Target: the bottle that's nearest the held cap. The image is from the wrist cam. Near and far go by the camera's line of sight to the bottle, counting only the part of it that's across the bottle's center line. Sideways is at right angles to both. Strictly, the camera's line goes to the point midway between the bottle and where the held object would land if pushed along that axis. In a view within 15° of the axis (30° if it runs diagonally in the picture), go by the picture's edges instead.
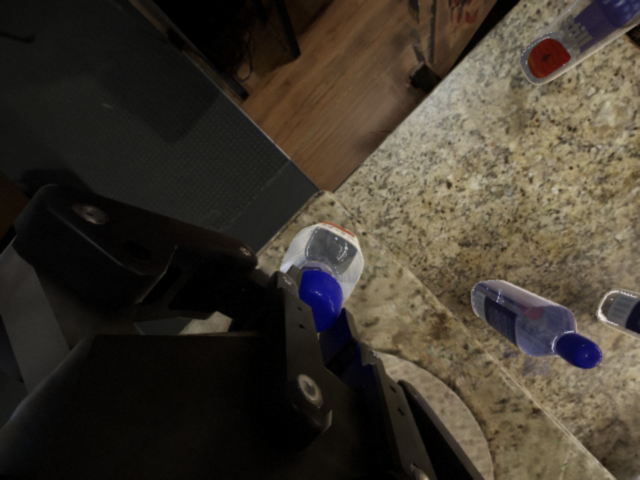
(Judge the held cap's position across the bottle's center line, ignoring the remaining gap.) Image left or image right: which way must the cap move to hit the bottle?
Image left

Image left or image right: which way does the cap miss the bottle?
Image right

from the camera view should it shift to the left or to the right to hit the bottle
to the left

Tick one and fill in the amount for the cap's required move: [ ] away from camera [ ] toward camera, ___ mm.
Away from camera, 2 mm

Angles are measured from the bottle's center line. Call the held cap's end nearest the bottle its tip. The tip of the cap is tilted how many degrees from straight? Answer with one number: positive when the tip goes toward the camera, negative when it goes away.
+16°

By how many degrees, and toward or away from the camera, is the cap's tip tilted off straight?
16 degrees, toward the camera.

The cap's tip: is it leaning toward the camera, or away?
toward
